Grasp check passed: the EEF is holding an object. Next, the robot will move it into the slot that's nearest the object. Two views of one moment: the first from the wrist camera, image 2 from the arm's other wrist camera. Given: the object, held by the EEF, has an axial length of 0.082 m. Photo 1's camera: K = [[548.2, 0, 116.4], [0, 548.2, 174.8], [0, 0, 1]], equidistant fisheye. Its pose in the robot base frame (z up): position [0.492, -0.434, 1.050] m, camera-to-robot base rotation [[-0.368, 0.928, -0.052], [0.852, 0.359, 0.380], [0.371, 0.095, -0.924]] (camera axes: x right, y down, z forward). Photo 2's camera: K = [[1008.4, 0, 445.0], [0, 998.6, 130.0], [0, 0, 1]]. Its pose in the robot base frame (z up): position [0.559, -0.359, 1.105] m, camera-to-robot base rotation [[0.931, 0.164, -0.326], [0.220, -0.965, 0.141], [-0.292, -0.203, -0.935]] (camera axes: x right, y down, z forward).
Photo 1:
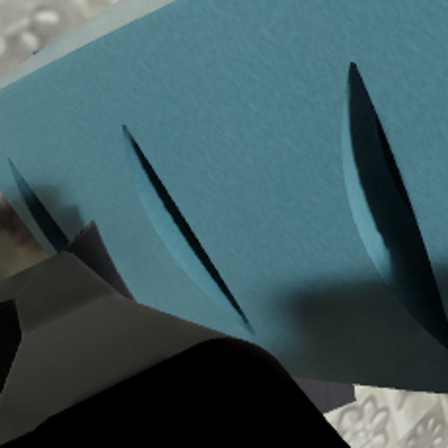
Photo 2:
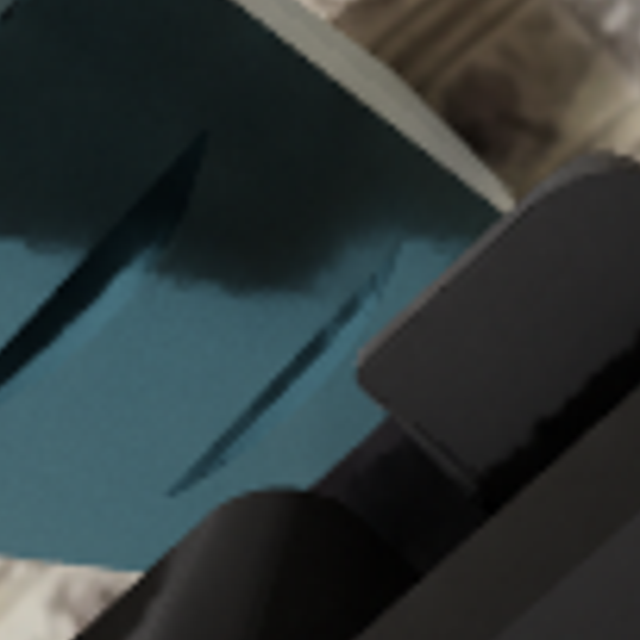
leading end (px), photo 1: [159, 322]
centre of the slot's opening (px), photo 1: [181, 243]
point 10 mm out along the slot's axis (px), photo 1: [152, 280]
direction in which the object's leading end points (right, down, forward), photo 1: [0.66, -0.61, 0.44]
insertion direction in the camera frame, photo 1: [0.58, -0.60, 0.54]
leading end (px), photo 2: [381, 408]
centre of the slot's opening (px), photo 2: [297, 382]
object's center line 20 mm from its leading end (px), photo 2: [465, 517]
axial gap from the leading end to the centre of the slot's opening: 13.2 mm
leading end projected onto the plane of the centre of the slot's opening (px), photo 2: [338, 347]
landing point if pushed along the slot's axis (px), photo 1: [195, 273]
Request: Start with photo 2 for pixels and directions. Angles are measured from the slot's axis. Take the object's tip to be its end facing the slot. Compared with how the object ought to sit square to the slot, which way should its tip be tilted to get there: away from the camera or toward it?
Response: Away from the camera
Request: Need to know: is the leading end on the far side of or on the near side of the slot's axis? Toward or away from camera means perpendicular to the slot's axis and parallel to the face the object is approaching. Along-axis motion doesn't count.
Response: near side
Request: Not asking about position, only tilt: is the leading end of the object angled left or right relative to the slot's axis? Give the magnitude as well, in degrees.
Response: left, 2 degrees
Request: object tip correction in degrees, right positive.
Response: 2
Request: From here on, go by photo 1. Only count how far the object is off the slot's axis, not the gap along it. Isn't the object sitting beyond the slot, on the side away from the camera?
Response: Yes
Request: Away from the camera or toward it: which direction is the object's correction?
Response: Toward the camera.
